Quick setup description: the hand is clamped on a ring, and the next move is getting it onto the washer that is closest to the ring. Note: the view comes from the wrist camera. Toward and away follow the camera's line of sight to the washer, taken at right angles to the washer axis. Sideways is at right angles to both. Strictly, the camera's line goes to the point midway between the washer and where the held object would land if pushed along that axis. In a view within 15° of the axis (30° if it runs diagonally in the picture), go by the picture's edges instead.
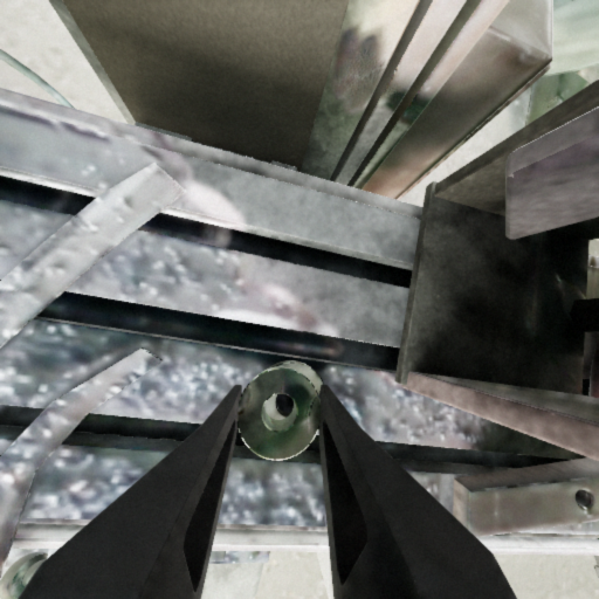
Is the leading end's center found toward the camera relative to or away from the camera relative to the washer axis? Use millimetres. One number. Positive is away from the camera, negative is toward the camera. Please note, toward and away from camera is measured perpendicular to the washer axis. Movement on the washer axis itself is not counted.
-4.5
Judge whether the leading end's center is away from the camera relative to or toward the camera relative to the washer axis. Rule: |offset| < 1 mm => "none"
toward
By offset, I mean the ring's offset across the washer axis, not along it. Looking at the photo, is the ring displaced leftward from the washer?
Yes
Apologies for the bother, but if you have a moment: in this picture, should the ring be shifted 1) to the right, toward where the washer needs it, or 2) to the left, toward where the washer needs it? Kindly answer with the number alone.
1
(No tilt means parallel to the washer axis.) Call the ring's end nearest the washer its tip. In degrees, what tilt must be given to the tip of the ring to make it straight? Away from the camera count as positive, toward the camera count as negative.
-10°
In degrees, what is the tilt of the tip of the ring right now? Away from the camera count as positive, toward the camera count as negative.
+10°
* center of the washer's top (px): (290, 401)
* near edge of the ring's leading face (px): (267, 368)
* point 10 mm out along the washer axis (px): (293, 407)
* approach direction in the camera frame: [-0.18, 0.10, 0.98]
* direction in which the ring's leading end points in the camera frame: [-0.10, 0.25, 0.96]
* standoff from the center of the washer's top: 8.8 mm
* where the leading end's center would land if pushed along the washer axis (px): (277, 398)
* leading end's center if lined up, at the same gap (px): (293, 406)
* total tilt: 10 degrees
